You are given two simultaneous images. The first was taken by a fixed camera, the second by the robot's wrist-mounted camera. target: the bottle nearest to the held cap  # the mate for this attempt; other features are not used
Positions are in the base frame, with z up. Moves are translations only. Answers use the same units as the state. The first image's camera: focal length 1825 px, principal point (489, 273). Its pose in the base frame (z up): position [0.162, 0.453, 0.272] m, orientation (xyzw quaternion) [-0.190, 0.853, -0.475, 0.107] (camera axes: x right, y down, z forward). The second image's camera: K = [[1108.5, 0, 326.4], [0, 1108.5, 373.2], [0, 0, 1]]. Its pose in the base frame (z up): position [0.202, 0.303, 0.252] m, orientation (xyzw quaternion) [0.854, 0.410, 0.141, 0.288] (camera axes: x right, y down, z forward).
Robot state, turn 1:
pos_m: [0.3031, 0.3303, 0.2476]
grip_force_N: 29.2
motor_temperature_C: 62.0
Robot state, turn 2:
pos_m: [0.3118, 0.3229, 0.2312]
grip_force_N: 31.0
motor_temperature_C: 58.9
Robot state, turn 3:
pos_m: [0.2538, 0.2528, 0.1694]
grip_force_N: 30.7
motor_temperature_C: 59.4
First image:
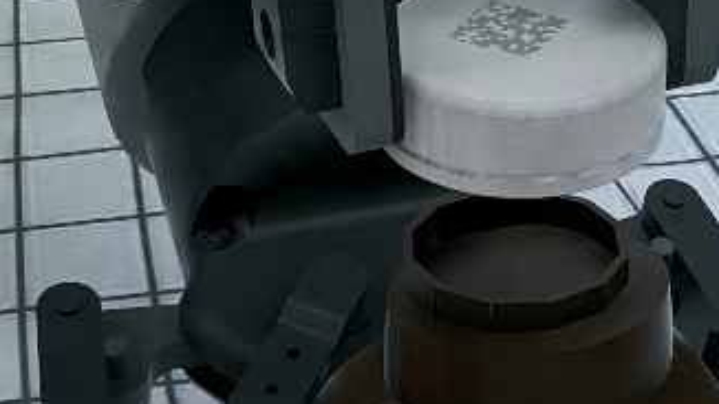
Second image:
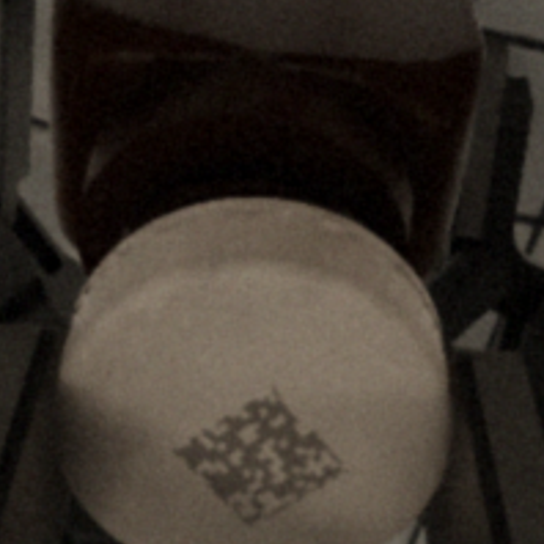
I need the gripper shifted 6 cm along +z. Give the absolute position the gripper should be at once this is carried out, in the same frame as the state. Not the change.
[0.2538, 0.2528, 0.2294]
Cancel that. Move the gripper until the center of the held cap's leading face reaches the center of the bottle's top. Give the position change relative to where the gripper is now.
[0.0035, -0.0066, -0.0233]
